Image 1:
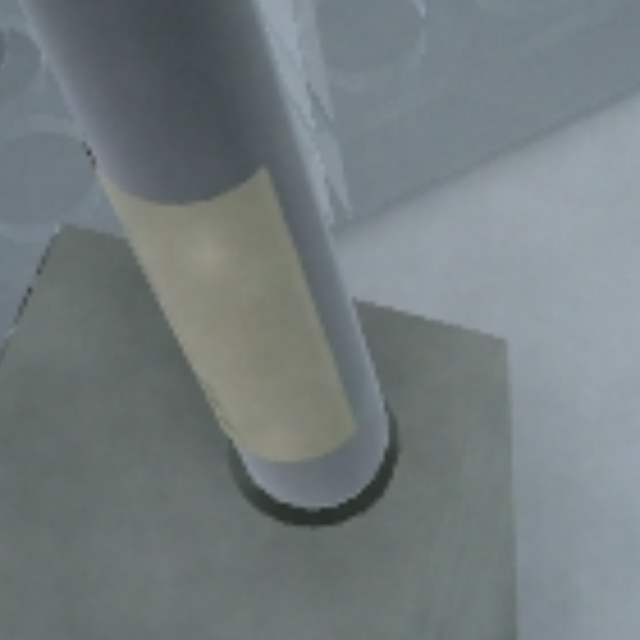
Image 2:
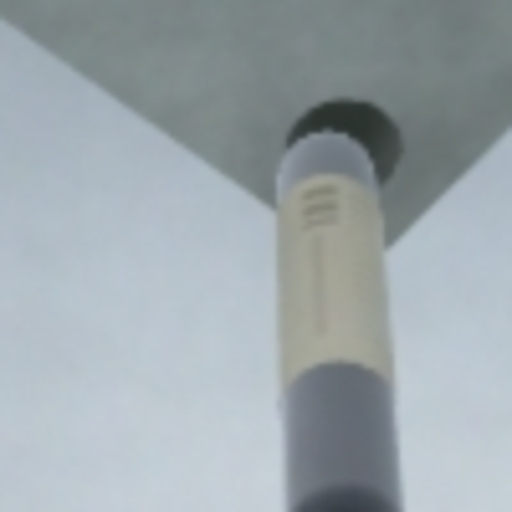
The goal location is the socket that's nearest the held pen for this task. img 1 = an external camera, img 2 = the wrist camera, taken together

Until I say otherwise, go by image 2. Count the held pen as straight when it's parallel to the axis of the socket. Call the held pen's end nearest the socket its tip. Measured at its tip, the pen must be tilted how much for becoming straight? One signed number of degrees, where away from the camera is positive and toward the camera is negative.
-4°
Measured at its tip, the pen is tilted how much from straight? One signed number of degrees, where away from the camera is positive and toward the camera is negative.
+4°
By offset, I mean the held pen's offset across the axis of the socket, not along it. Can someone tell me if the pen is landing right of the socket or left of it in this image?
It's landing left of it.
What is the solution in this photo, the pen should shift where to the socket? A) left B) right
B
